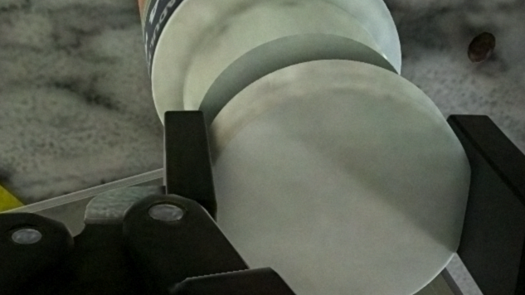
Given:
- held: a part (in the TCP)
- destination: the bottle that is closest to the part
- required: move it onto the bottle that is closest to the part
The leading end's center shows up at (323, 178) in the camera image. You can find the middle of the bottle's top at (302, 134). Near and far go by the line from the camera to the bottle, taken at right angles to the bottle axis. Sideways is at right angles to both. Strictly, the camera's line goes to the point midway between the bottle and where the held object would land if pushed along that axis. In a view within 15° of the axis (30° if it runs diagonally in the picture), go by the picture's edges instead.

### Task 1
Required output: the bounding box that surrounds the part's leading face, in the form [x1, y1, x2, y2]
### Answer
[195, 59, 455, 284]
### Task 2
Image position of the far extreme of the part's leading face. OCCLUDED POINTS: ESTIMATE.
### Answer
(366, 277)
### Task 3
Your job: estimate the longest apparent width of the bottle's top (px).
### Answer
223
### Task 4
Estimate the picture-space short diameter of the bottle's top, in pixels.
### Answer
186
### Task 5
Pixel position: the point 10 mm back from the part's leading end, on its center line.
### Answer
(333, 208)
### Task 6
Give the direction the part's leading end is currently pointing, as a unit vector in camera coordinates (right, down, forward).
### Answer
[0.03, -0.39, 0.92]
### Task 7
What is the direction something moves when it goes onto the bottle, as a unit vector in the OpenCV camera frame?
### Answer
[-0.04, -0.43, 0.90]
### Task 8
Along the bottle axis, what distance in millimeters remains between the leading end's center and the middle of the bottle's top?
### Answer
7.1 mm
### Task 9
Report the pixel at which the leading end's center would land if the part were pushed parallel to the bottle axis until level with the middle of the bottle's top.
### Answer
(314, 157)
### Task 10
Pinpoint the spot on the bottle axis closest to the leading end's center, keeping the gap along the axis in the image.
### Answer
(311, 154)
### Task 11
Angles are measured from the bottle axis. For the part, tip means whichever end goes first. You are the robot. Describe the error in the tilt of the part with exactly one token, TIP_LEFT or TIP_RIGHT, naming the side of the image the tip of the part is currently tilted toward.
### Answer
TIP_RIGHT
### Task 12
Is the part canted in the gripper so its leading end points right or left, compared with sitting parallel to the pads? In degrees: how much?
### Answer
1° right
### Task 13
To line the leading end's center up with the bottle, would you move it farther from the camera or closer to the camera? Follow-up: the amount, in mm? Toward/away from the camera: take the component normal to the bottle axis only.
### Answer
5.6 mm closer
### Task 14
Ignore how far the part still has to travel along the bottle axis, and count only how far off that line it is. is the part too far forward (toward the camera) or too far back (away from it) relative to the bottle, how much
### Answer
too far back, 5.6 mm
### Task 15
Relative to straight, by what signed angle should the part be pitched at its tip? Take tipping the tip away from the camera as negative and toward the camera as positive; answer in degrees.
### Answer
+4°
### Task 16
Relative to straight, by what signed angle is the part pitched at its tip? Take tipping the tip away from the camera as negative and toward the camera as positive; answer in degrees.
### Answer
-4°
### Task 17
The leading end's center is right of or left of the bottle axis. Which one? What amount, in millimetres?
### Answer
0.3 mm right
